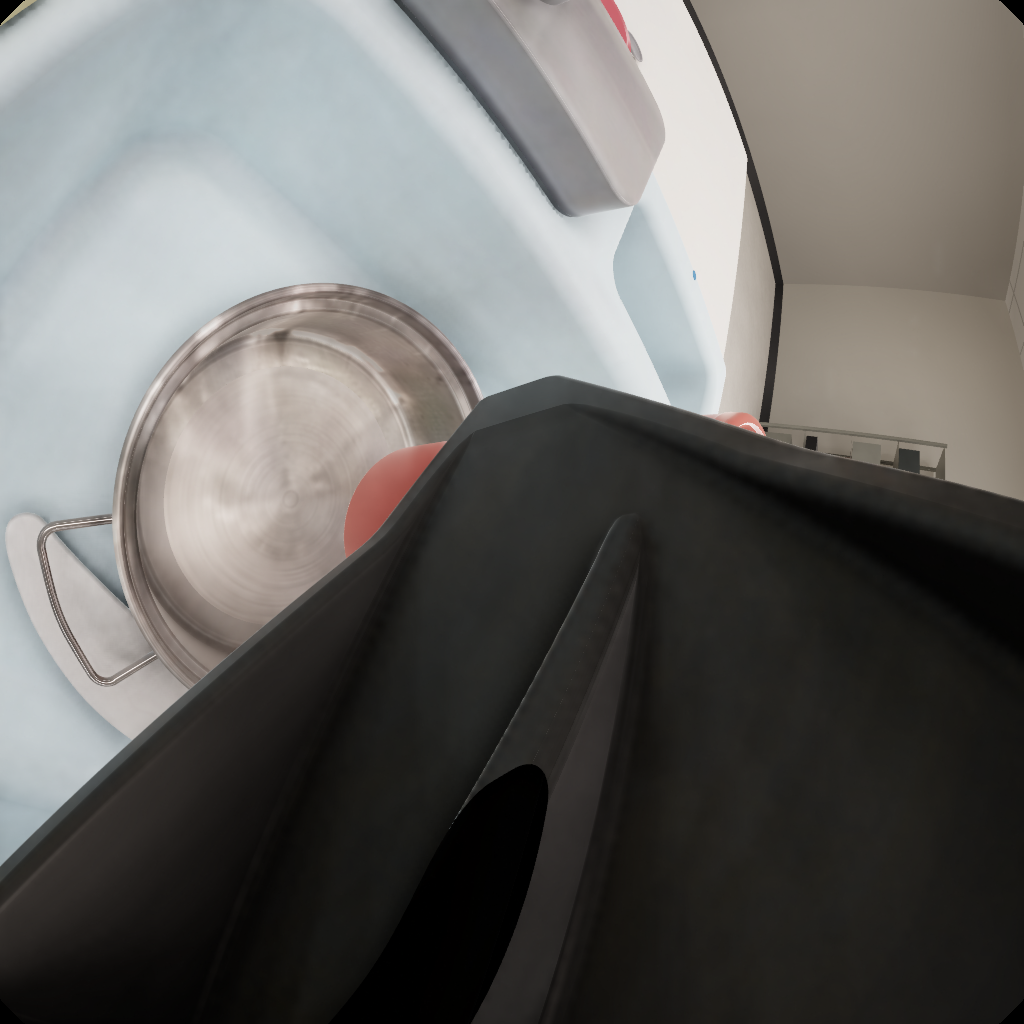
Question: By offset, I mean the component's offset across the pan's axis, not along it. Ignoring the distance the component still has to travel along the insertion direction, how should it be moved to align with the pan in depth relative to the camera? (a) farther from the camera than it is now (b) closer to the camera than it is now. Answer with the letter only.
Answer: b
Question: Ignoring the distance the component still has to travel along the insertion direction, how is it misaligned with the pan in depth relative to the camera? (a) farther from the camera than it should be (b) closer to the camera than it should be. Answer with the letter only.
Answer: a
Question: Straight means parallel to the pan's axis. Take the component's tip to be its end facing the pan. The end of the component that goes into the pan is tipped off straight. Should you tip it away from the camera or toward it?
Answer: toward
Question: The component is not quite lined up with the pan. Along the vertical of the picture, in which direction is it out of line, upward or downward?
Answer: Upward
